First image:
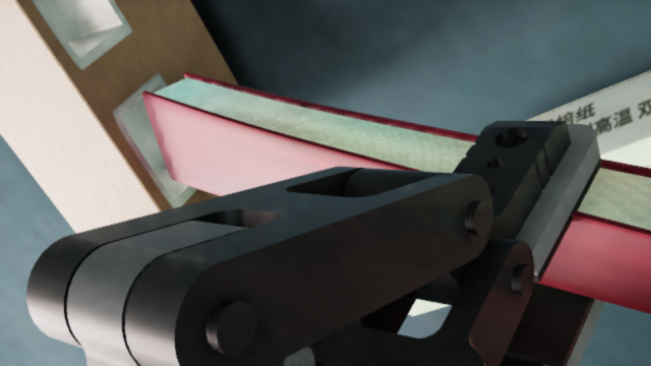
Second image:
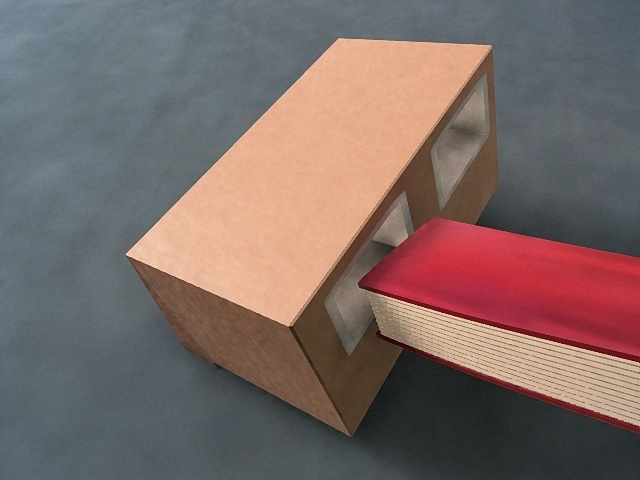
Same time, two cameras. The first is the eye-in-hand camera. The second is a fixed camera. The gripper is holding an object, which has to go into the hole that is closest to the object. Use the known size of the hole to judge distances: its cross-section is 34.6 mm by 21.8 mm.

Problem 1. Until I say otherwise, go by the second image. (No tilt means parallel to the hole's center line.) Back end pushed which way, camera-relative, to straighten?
Away from the camera.
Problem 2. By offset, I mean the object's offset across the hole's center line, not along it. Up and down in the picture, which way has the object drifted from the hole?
Up
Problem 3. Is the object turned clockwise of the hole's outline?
Yes.
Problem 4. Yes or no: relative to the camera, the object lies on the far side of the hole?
Yes
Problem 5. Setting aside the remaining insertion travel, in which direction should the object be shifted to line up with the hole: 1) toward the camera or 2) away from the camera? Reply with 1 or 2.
1
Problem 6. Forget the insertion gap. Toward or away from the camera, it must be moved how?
Toward the camera
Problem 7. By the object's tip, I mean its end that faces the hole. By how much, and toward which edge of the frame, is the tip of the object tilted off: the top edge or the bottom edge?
2° toward the bottom edge
